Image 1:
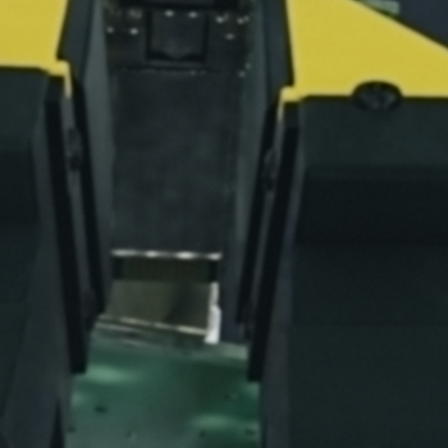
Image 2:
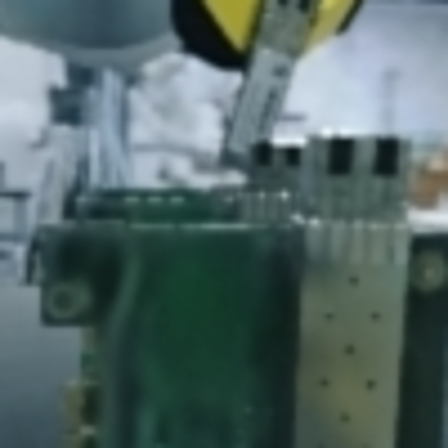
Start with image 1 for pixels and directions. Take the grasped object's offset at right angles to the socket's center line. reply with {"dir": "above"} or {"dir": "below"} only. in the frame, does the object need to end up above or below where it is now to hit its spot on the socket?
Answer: {"dir": "above"}
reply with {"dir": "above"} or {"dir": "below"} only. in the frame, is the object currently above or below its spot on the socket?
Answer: {"dir": "below"}
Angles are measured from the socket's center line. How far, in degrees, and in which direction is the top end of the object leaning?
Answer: 14° to the left
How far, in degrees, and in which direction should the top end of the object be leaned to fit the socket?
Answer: 14° to the right
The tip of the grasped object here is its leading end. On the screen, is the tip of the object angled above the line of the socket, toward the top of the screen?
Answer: No
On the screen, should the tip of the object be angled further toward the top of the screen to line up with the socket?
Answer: Yes
